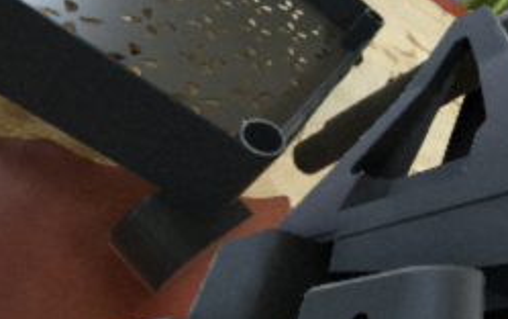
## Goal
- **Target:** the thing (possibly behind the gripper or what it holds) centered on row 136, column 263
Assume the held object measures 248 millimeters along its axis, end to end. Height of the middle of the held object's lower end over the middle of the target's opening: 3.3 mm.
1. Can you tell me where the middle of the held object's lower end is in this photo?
x=307, y=158
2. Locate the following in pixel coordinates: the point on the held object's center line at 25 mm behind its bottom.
x=355, y=129
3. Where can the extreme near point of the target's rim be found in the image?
x=252, y=147
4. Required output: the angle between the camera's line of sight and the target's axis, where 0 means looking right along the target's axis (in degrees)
49.1
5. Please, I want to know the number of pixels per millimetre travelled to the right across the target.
2.8
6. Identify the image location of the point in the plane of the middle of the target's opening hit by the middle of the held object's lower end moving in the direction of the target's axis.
x=301, y=163
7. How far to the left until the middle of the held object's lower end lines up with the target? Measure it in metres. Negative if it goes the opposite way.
0.0172
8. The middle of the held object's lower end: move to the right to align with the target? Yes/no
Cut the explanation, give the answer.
No
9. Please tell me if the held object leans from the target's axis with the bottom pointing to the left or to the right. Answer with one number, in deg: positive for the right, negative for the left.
-13.1
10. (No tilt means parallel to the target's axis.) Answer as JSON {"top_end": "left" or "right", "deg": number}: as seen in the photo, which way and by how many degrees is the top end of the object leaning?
{"top_end": "right", "deg": 13.1}
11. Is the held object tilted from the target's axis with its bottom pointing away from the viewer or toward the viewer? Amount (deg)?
6.8° away
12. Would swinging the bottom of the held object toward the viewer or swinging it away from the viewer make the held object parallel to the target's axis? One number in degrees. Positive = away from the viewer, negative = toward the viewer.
-6.8
